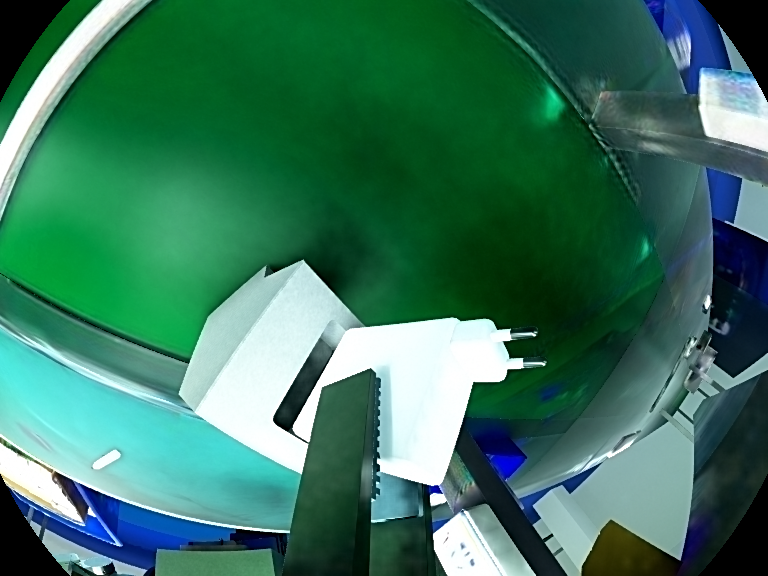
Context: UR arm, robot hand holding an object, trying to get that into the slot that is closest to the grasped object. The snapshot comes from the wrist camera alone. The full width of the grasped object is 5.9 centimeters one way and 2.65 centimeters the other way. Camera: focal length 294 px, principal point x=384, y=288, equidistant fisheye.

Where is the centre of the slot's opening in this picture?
x=322, y=382

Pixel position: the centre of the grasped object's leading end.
x=336, y=389

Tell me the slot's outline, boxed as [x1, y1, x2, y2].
[270, 317, 364, 447]

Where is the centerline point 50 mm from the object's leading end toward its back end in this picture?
x=422, y=398

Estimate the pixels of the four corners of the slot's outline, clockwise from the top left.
x=331, y=317, x=364, y=349, x=314, y=447, x=270, y=421

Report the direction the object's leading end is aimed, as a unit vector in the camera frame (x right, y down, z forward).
[-0.75, 0.16, 0.64]

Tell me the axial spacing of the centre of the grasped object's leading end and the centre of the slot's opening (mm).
4.7 mm

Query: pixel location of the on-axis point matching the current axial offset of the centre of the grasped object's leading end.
x=328, y=382

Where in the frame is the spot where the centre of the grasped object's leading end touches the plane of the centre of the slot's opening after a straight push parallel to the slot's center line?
x=330, y=389

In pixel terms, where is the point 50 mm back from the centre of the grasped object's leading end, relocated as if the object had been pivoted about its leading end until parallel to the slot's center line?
x=420, y=399

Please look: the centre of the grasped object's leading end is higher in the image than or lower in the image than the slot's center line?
lower

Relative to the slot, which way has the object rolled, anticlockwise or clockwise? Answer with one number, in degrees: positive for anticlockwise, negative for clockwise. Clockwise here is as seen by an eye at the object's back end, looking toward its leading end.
-1

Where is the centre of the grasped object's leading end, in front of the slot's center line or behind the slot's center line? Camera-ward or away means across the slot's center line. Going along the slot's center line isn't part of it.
behind

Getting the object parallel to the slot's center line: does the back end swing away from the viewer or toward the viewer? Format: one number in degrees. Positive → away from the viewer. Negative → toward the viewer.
-1

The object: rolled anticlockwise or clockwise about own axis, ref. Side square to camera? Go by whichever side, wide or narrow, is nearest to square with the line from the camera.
clockwise

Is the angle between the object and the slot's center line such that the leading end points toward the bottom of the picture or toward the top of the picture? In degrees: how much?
0°
